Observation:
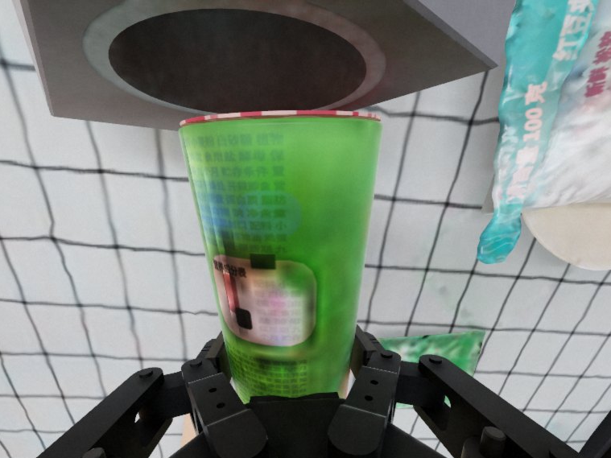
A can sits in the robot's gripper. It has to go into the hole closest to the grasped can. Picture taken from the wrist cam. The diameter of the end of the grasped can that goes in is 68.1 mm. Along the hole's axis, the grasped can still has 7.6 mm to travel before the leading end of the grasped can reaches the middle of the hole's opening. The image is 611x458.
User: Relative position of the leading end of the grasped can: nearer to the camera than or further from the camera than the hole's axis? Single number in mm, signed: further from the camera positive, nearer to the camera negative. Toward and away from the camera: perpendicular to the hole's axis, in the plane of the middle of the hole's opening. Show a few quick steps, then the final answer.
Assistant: Leading end at (281, 123), hole at (247, 84)
Gap along the axis ≈ 7.6 mm
Pushed straight in, it lands at (281, 95)
Its miss has a component of 10.4 px further from the camera
Scale that way ≈ 1.16 px/mm
Offset = 10.4 / 1.16 = 9.0 mm
=> 9.0
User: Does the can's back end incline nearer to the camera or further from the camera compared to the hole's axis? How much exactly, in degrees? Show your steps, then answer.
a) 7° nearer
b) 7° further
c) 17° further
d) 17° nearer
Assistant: If it were straight, the can would be seen about 79° from end-on
It's seen about 86° from end-on
Its back end leans 86 - 79 = 7° further from the camera, so its leading end points nearer to the camera
=> b
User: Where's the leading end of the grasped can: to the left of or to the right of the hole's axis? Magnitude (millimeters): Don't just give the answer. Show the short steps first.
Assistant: Leading end at (281, 123), hole at (247, 84)
Gap along the axis ≈ 7.6 mm
Pushed straight in, it lands at (281, 95)
Its miss has a component of 33.3 px to the right
Scale that way ≈ 3.2 px/mm
Offset = 33.3 / 3.2 = 10.4 mm
=> right, 10.4 mm
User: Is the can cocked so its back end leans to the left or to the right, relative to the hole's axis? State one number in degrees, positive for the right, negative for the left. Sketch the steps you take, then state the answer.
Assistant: Leading end at (281, 123)
50 mm back along its center line: (287, 260)
If it were straight, that would be at (285, 265)
The difference has a component of 2.5 px to the right
At about 2.28 px/mm, that's 2.5 / 2.28 = 1.1 mm
Its back end leans asin(1.1 / 50) = 1° that way, so its leading end points to the left
=> 1
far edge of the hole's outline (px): (253, 115)
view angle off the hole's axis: 73°
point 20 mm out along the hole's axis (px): (252, 161)
